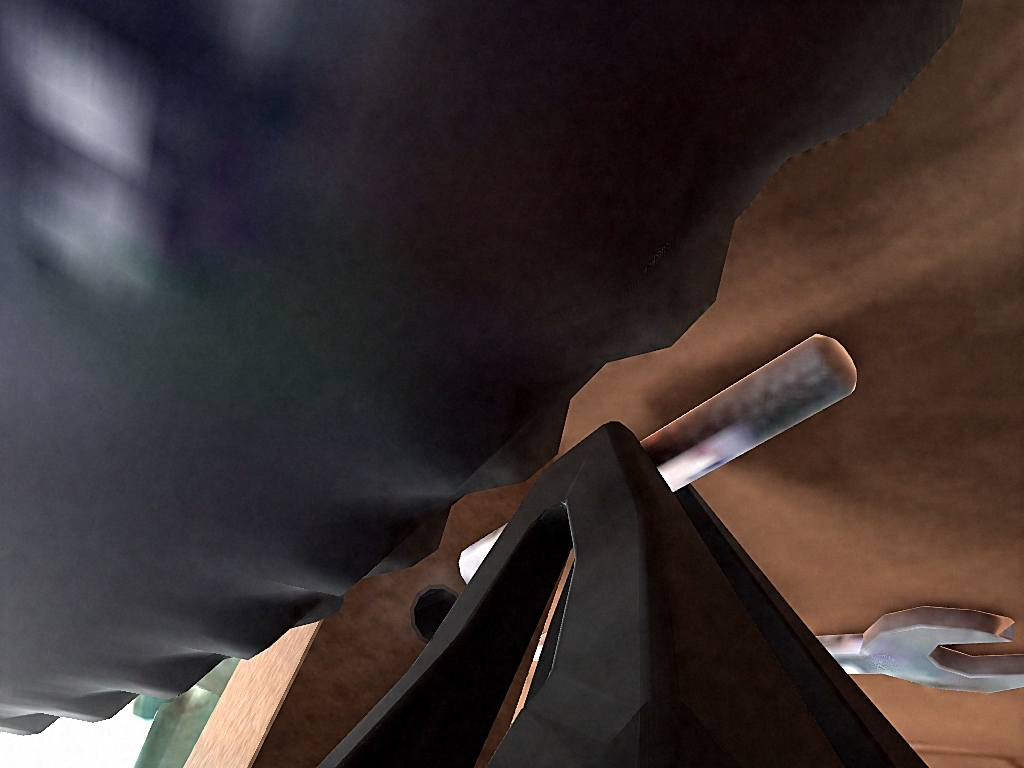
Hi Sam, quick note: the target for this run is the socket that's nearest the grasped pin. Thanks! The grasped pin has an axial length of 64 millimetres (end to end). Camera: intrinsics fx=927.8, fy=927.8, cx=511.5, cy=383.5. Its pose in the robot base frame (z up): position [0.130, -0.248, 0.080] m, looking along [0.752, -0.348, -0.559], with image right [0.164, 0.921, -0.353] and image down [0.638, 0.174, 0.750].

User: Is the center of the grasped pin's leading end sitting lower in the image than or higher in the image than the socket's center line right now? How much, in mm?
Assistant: Higher, 3.9 mm

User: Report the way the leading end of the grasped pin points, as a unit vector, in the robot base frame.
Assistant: [0.66, -0.71, 0.25]

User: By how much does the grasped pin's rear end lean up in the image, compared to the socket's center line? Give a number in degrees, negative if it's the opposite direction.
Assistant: 5.3

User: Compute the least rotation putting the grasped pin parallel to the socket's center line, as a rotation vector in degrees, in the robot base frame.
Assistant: [9, 11, 5]

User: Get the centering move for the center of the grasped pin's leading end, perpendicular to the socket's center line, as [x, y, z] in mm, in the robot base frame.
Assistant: [-0.3, -0.3, 6.5]

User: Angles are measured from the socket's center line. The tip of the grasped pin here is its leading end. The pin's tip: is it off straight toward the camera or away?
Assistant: Toward, by 14.3°.

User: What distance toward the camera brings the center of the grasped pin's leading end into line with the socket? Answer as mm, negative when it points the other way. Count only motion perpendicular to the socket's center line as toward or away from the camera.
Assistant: 5.2

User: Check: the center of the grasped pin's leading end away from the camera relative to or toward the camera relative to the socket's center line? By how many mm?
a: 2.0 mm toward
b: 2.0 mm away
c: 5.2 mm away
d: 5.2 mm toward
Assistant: c
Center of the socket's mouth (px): [438, 615]
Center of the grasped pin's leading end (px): [474, 572]
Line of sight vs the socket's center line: 27.0°
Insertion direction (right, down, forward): [-0.49, 0.36, 0.79]
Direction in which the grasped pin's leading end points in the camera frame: [-0.64, 0.48, 0.61]
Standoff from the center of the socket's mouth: 5.5 mm
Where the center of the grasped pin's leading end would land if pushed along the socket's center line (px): [458, 579]
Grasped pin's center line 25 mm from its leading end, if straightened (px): [565, 533]
